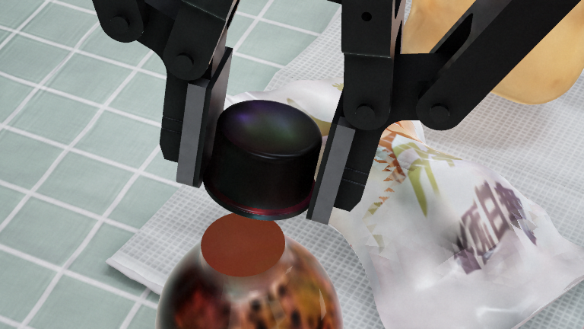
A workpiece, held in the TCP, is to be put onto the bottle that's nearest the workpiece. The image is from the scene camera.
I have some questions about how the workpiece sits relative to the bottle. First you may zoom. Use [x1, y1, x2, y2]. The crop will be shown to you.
[150, 100, 370, 320]
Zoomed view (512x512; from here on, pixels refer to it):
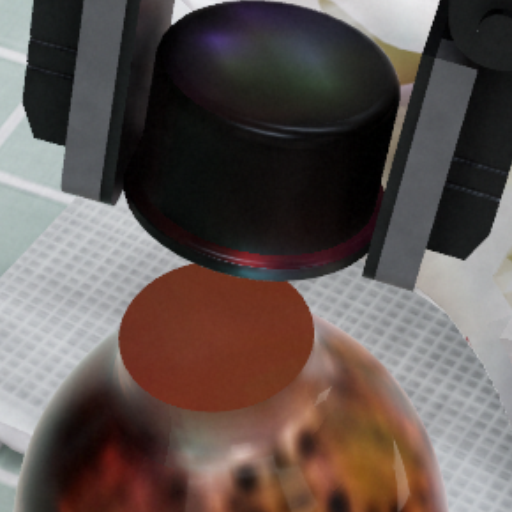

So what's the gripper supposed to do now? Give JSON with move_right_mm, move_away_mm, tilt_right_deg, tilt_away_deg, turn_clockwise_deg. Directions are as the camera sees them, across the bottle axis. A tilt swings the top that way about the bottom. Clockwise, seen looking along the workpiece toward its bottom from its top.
{"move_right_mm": -6.1, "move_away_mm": -1.3, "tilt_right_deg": -12, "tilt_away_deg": -10, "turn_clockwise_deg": 0}

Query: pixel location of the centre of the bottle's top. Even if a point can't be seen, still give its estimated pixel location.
(216, 333)

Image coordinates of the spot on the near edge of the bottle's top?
(221, 412)

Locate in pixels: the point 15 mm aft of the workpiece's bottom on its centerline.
(273, 101)

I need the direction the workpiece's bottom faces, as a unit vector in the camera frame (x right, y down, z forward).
[-0.17, 0.81, 0.57]

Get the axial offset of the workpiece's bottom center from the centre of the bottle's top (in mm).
24

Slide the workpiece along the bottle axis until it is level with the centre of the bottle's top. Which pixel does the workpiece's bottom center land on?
(261, 323)

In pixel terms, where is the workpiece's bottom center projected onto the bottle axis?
(206, 209)

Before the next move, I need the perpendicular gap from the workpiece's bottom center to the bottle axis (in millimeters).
6
